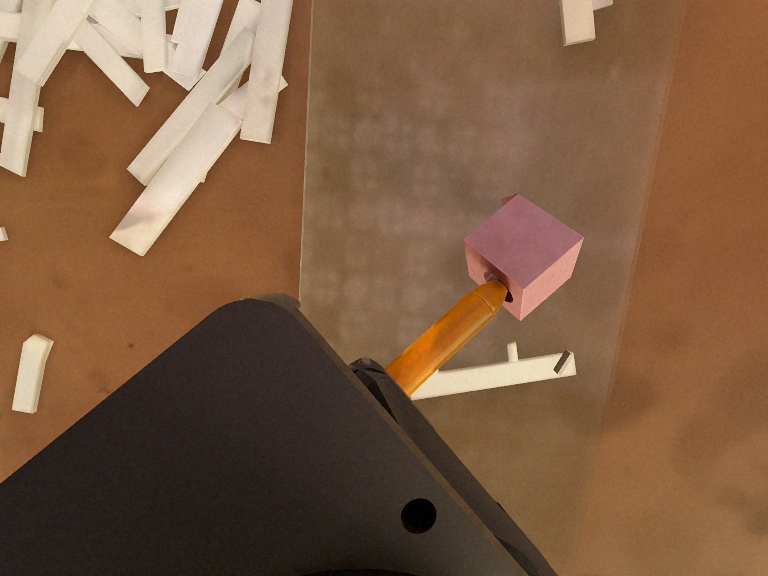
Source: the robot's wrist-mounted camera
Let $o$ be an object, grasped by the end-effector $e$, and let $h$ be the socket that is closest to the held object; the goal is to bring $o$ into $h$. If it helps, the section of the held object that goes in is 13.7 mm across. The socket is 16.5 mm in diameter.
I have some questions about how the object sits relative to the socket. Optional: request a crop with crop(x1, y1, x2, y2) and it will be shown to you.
crop(400, 250, 560, 410)
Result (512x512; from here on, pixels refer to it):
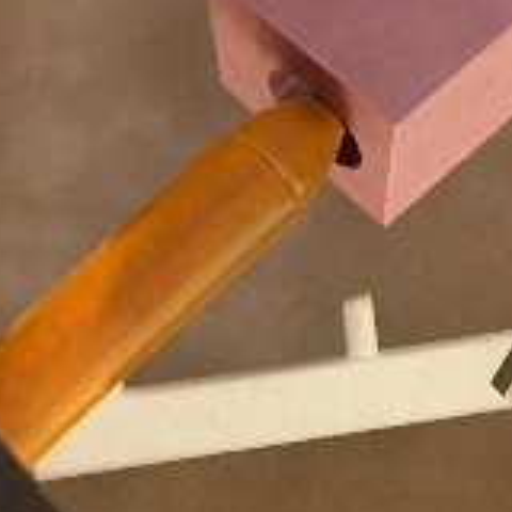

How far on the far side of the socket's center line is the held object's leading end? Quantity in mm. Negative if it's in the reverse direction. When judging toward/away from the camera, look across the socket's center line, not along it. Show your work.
Leading end at (323, 115), socket at (313, 119)
Gap along the axis ≈ 1.4 mm
Pushed straight in, it lands at (331, 108)
Its miss has a component of 21.2 px nearer to the camera
Scale that way ≈ 2.57 px/mm
Offset = 21.2 / 2.57 = 8.2 mm
Answer: -8.2

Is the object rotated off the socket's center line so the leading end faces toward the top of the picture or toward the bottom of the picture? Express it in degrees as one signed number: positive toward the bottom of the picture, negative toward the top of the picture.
-2
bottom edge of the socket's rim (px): (358, 167)
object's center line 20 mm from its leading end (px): (207, 222)
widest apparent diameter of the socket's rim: 129 px
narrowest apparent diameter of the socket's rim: 40 px
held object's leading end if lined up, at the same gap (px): (306, 126)
